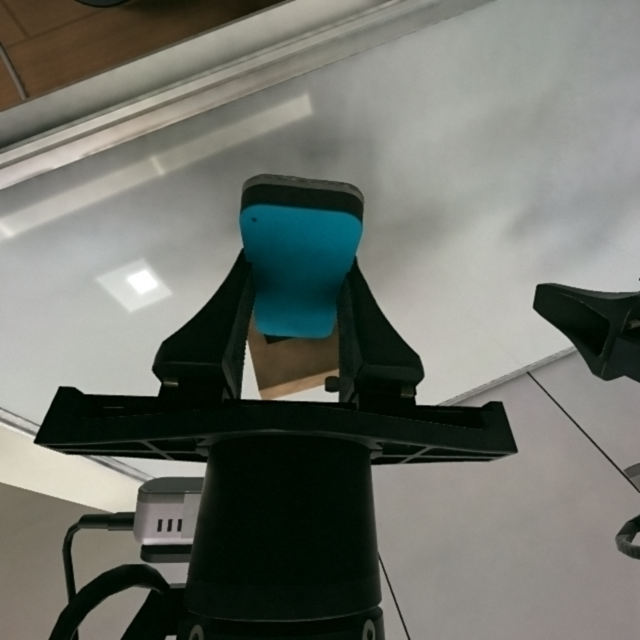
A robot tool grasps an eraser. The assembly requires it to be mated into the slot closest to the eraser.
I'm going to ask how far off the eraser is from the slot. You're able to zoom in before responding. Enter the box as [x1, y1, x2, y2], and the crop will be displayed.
[160, 150, 470, 460]
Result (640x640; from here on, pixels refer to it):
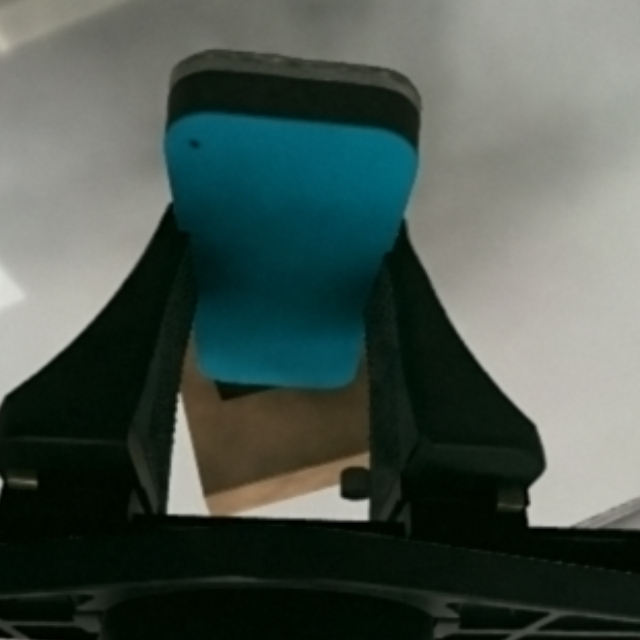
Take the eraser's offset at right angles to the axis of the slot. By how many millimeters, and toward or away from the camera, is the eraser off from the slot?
12.0 mm toward the camera.
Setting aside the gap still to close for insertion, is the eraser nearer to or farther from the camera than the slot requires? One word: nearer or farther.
nearer
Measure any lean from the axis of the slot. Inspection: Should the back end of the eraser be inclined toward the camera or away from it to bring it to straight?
The back end should be inclined 1.6° toward the camera.
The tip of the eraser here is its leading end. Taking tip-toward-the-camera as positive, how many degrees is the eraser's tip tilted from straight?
1.6 degrees
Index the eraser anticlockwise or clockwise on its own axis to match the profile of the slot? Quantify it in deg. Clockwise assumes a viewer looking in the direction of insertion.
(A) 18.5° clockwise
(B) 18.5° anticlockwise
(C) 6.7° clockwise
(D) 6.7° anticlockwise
B
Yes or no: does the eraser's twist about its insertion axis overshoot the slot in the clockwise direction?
Yes
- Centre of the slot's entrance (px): [284, 359]
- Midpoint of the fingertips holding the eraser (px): [286, 243]
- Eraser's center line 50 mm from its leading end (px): [284, 275]
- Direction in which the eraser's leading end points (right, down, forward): [-0.10, 0.48, 0.87]
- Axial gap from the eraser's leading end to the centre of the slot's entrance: 20.9 mm
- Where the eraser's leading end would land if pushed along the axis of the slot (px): [277, 388]
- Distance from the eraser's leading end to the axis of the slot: 12.2 mm
